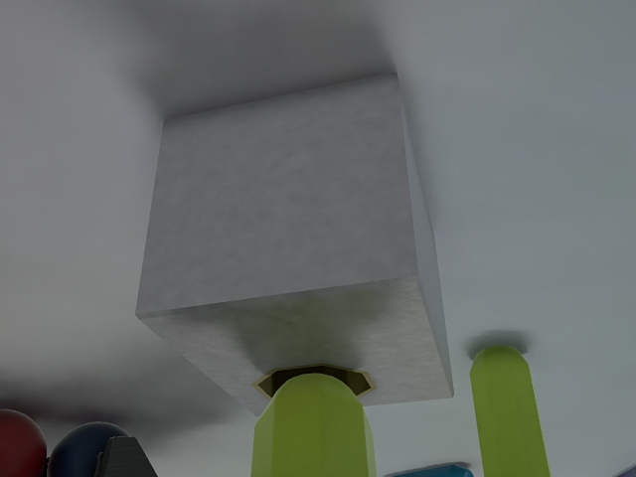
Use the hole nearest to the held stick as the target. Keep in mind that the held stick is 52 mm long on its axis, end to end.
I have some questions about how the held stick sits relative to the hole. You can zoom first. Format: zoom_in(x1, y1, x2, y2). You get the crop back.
zoom_in(170, 217, 430, 477)
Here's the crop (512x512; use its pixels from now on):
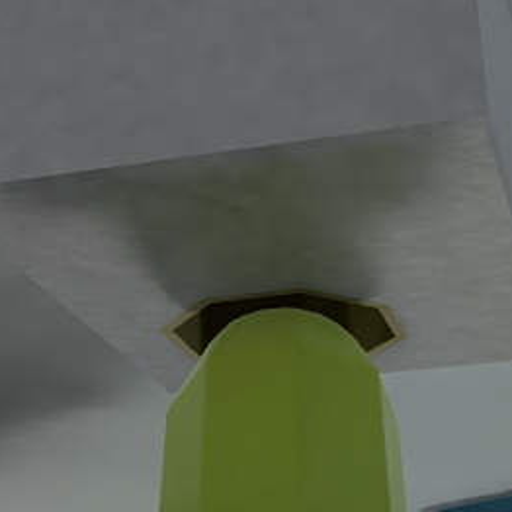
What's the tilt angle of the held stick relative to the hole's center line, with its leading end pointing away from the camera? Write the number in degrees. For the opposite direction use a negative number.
22
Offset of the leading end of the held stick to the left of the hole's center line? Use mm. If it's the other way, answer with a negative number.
0.2
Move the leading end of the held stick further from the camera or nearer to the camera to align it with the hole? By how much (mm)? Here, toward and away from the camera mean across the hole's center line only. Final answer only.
6.5 mm further
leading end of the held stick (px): (282,354)
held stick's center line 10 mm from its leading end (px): (283,448)
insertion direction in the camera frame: [-0.01, -0.85, 0.53]
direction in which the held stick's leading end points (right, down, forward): [-0.01, -0.59, 0.81]
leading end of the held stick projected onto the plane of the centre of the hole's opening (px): (282,309)
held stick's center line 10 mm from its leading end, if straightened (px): (284,468)
